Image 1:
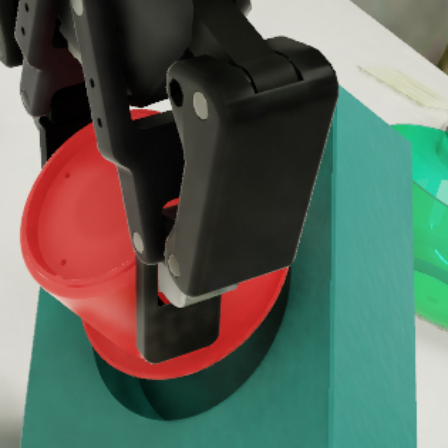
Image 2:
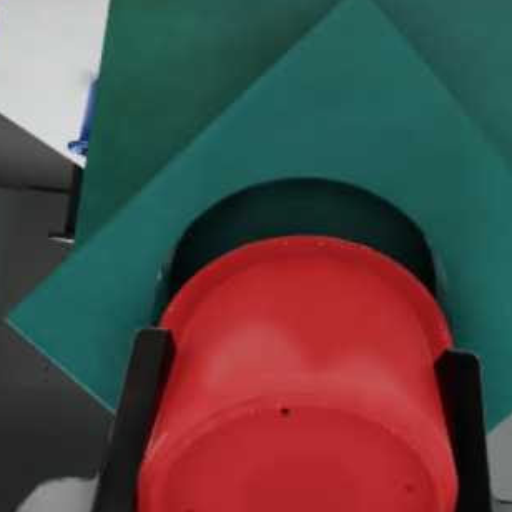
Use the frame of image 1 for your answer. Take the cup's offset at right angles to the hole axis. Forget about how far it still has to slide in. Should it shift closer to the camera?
No

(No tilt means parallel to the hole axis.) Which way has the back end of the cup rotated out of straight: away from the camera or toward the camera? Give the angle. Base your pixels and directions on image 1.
Toward the camera, 3°

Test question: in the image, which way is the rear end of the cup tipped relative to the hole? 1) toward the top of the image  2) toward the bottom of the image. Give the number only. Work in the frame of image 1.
1

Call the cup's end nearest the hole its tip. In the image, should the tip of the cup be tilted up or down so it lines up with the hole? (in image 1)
up

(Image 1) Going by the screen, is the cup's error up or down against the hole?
The error is up on the screen.
